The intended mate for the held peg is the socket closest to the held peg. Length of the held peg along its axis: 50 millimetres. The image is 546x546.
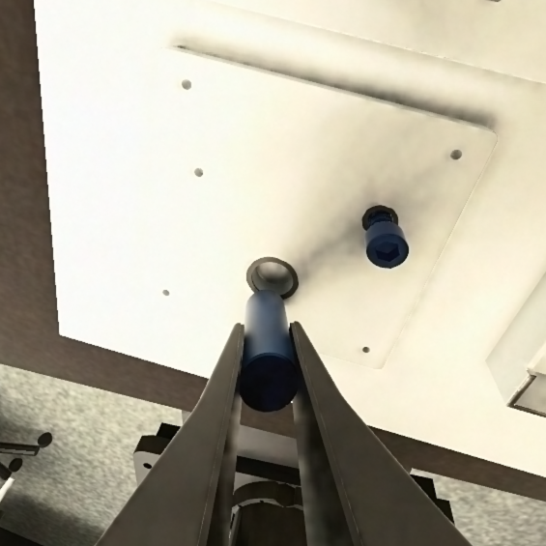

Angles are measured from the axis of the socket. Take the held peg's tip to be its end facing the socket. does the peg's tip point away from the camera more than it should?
yes
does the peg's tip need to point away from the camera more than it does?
no
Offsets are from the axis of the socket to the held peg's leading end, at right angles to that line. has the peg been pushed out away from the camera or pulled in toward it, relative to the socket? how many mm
pushed out away from the camera, 11 mm
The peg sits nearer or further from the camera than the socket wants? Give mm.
Further, 11 mm.
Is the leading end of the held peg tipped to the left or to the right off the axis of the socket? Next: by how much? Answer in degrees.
7° left
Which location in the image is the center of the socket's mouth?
(272, 279)
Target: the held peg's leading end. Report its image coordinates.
(265, 308)
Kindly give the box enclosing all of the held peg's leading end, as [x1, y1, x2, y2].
[245, 289, 284, 327]
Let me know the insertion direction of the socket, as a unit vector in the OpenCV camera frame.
[0.14, -0.39, 0.91]
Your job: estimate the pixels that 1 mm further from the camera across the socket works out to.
2.0
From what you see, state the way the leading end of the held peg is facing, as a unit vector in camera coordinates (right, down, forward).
[-0.08, -0.04, 1.00]
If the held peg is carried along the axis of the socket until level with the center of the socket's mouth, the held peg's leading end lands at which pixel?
(267, 300)
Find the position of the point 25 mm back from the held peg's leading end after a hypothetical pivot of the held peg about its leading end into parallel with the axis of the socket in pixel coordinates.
(250, 360)
